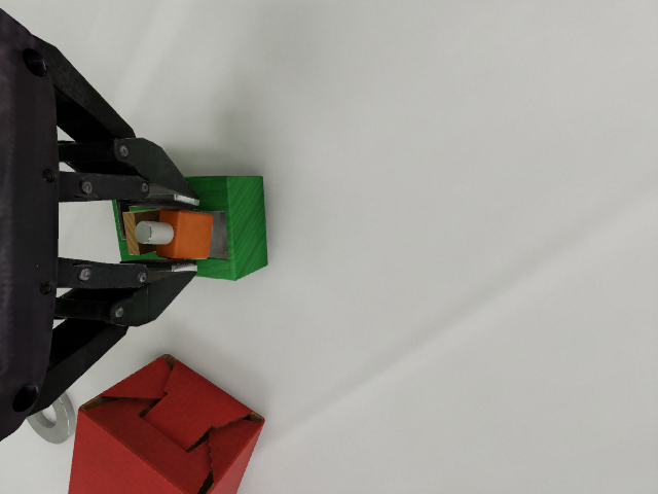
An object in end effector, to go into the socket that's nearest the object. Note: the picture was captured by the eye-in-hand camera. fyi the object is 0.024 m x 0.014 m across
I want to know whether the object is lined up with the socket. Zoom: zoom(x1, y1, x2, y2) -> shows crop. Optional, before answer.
zoom(120, 170, 260, 310)
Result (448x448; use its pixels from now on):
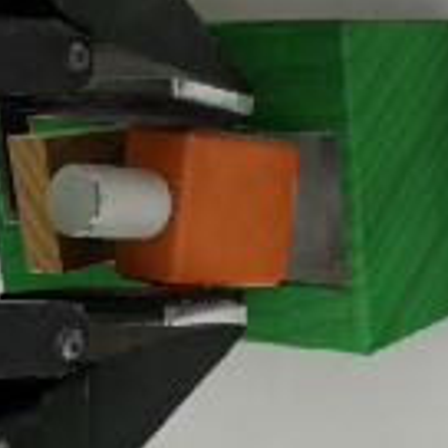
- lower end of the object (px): (266, 209)
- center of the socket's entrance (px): (300, 209)
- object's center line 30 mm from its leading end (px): (110, 202)
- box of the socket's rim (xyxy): [253, 130, 346, 288]
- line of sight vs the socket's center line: 41°
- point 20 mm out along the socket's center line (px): (210, 231)
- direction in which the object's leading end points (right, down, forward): [0.36, 0.00, 0.93]
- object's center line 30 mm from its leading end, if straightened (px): (114, 245)
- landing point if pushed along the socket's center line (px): (281, 205)
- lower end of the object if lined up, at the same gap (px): (284, 212)
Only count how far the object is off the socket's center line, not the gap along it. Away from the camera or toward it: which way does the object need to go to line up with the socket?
toward
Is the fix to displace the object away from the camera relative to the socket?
No
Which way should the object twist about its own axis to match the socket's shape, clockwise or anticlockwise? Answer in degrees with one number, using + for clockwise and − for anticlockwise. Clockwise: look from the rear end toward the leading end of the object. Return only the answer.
-5
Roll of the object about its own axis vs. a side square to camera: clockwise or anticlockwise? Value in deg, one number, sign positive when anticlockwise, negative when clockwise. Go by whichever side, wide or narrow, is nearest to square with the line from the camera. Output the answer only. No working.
-5
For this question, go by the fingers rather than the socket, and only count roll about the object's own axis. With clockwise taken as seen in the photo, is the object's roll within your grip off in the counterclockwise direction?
No
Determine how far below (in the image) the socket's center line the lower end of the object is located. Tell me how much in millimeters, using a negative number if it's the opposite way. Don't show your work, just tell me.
-1
